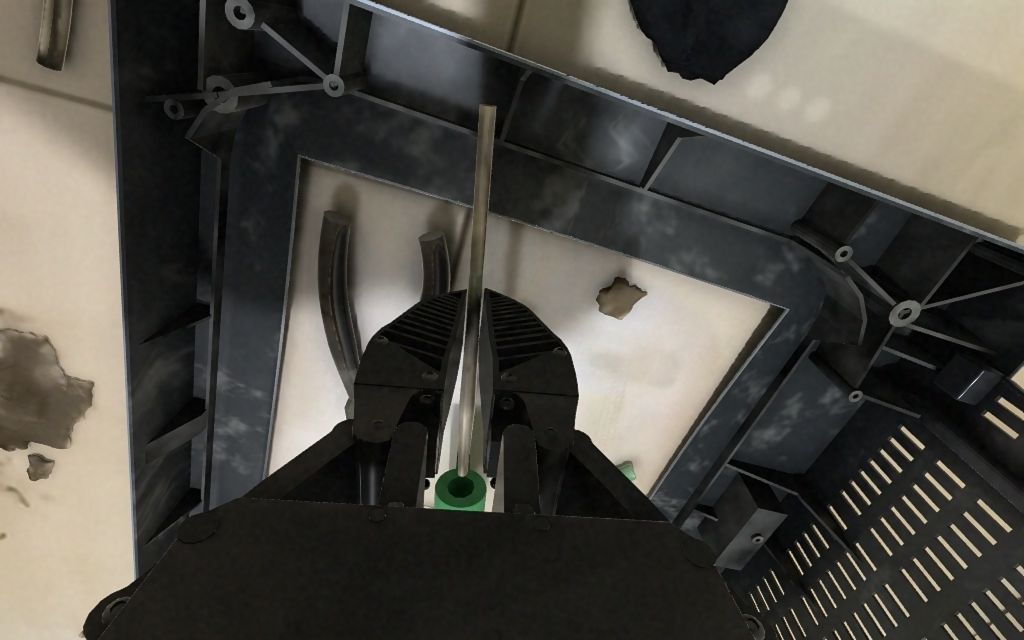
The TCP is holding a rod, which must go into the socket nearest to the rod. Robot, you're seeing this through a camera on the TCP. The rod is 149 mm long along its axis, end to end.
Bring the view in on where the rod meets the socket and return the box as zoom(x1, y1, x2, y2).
zoom(410, 420, 510, 520)
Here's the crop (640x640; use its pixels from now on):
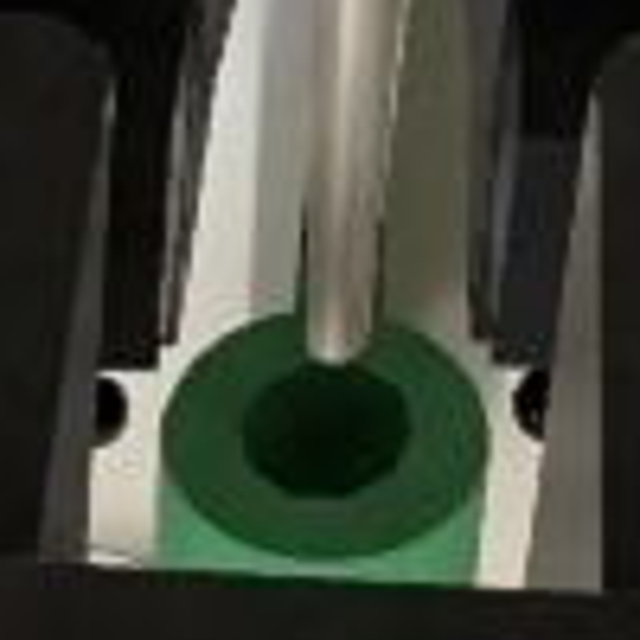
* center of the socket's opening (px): (326, 429)
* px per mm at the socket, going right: 15.1

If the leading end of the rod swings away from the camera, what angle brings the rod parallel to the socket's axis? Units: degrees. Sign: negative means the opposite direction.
0

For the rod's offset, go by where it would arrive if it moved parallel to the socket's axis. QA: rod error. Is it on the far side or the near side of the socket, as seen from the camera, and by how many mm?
Far side, 7.3 mm

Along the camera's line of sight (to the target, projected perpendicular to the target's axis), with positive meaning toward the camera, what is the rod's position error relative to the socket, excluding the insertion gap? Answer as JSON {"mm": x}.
{"mm": -7.3}
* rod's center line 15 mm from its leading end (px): (347, 174)
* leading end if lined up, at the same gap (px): (327, 423)
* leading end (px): (336, 340)
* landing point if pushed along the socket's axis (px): (335, 345)
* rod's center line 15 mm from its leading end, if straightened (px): (349, 175)
